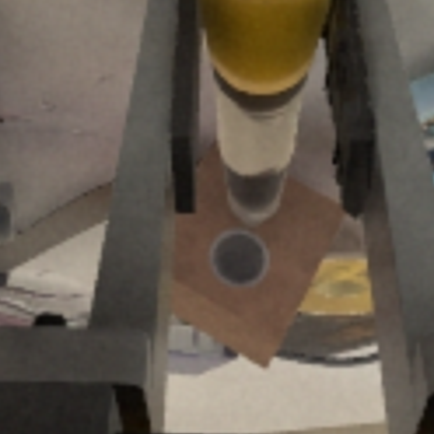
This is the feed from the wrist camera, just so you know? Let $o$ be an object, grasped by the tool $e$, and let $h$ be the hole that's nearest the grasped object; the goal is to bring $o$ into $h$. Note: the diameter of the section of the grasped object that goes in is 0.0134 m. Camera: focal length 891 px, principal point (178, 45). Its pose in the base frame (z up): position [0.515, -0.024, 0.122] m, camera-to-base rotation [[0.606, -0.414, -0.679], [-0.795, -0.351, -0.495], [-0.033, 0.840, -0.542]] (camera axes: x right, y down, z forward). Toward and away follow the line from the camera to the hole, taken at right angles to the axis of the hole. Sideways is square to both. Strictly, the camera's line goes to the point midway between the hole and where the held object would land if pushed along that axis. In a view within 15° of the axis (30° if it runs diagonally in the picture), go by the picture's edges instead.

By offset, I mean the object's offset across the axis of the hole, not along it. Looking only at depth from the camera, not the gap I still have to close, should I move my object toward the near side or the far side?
Toward the near side.
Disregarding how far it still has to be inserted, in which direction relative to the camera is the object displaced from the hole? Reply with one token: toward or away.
away
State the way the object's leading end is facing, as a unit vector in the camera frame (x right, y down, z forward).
[0.05, 0.54, 0.84]
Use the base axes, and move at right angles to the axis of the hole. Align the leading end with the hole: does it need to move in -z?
no
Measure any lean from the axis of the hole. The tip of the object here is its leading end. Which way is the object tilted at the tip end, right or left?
Right
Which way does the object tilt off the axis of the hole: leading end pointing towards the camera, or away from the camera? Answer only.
away
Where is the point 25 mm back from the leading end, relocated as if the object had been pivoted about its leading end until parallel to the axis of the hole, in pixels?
(265, 178)
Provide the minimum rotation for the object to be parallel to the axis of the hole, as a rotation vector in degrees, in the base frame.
[0, 0, -6]
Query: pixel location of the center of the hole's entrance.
(239, 258)
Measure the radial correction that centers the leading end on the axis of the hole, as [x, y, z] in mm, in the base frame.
[-1.4, 2.1, 8.2]
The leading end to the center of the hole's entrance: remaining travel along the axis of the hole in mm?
Unclear at this size: probably 4 to 30 mm. A closer look would help.
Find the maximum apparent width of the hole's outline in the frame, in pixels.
51
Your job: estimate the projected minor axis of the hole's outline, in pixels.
48
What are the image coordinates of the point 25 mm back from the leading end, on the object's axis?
(254, 179)
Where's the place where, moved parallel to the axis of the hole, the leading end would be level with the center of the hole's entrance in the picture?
(247, 230)
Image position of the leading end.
(252, 216)
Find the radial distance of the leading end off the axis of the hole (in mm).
8.5
